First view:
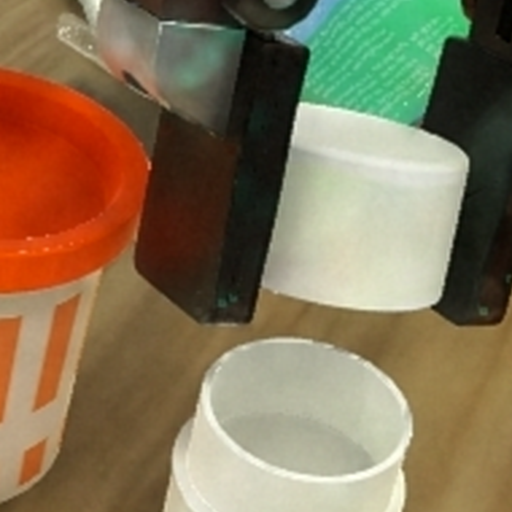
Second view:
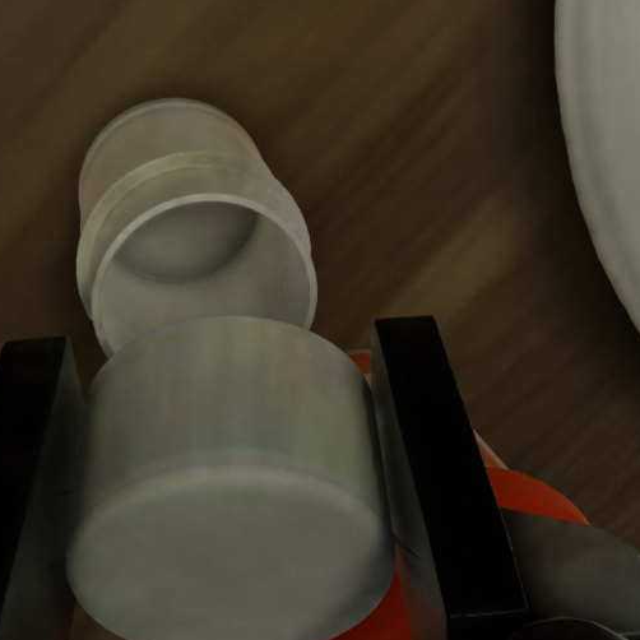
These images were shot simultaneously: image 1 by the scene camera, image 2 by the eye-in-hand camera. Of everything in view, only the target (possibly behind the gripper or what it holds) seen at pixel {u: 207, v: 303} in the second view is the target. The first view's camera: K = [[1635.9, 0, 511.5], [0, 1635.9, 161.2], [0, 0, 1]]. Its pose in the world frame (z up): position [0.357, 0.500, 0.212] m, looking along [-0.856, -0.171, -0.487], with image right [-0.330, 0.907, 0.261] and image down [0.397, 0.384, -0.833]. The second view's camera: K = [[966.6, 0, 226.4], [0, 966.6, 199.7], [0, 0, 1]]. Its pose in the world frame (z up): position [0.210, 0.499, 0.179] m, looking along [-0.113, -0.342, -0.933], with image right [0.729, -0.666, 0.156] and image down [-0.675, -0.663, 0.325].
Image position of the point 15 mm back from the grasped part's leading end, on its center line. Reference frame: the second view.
(230, 537)

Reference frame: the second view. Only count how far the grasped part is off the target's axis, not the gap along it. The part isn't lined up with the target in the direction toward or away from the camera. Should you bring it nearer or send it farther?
Nearer

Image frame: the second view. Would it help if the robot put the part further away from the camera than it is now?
No

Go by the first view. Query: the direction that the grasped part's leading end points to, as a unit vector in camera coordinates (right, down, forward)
[-0.22, 0.96, 0.17]

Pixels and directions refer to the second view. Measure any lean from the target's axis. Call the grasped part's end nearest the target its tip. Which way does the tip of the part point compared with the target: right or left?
Right

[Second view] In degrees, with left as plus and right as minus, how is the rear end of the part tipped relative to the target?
+12°

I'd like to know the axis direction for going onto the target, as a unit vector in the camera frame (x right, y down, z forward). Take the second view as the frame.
[-0.16, -0.32, 0.93]

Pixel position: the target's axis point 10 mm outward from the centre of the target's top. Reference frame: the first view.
(323, 348)

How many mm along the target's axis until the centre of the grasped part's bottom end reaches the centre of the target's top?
19.0 mm

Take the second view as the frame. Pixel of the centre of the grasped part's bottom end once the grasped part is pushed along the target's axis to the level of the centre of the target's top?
(206, 341)

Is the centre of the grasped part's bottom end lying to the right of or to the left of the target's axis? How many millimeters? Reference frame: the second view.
1.6 mm left

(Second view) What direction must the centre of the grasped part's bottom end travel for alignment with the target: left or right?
right

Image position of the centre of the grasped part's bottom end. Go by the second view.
(229, 419)

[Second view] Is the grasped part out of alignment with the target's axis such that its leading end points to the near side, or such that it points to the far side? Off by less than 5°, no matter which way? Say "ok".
near side

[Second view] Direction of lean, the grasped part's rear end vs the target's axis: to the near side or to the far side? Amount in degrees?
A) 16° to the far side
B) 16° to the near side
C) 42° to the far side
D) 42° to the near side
A

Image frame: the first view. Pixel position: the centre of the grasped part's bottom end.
(322, 270)

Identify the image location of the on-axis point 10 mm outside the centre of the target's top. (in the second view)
(218, 338)

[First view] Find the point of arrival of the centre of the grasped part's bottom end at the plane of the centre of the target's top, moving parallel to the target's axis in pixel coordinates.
(295, 379)

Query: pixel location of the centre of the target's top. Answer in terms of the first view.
(308, 405)

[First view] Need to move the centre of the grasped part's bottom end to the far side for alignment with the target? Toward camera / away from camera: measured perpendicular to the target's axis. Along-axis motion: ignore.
no
